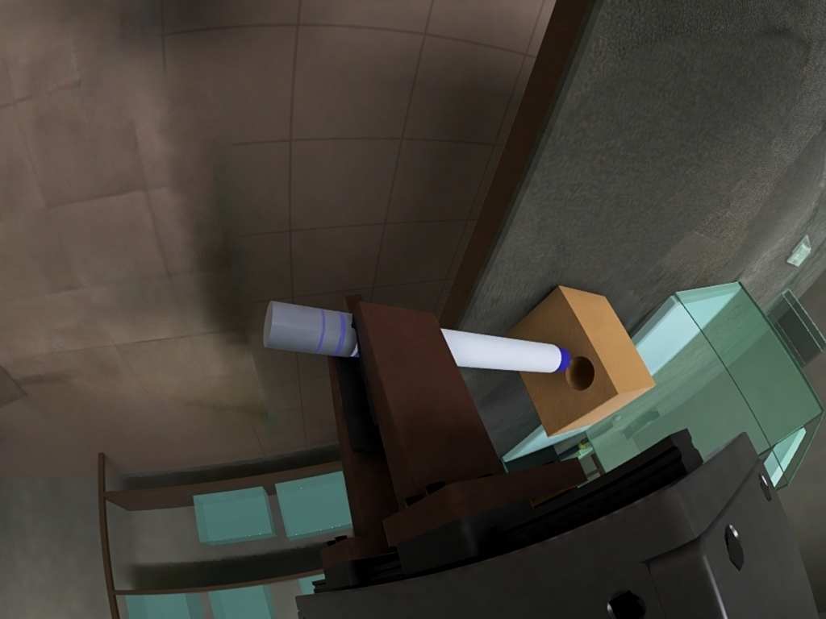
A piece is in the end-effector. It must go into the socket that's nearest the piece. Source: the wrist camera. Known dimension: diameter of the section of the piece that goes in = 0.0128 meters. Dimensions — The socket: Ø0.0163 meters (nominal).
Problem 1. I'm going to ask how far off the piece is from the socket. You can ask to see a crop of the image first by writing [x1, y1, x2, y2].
[470, 300, 630, 460]
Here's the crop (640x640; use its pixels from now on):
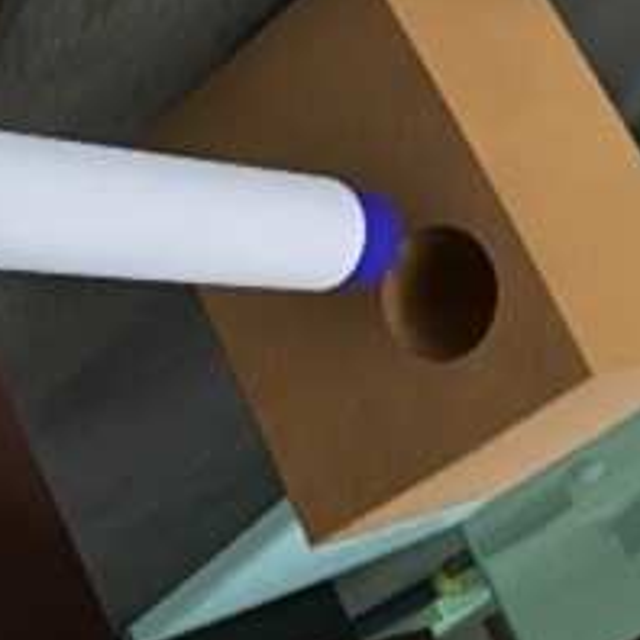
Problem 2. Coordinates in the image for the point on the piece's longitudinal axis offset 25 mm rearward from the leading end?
(222, 223)
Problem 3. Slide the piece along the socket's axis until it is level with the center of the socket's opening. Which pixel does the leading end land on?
(398, 237)
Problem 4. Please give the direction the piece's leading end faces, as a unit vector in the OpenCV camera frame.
[0.86, 0.15, 0.50]
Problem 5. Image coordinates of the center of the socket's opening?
(439, 293)
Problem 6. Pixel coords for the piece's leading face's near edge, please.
(402, 235)
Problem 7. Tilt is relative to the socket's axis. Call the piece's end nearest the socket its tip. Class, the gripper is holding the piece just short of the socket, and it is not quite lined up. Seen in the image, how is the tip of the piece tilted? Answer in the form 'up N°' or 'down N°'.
down 4.7°
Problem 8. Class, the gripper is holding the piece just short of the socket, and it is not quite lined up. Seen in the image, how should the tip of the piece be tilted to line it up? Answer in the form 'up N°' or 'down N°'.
up 4.7°
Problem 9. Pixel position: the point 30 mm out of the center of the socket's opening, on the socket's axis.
(294, 305)
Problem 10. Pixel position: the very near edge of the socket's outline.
(498, 290)
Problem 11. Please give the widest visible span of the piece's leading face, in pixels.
96 px
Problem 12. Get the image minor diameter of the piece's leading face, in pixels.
74 px
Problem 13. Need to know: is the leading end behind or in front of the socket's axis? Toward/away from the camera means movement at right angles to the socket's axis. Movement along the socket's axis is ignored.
behind
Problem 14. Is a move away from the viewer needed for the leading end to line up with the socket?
no
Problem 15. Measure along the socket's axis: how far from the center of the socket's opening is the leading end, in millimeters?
7.8 mm
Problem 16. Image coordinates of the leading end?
(364, 238)
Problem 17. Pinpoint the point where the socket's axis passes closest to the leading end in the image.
(405, 296)
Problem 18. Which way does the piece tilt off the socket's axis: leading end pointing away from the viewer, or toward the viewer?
toward
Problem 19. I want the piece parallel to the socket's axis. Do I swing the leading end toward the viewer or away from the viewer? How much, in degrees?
away, 4.1°
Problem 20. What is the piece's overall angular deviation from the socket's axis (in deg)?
6.3°
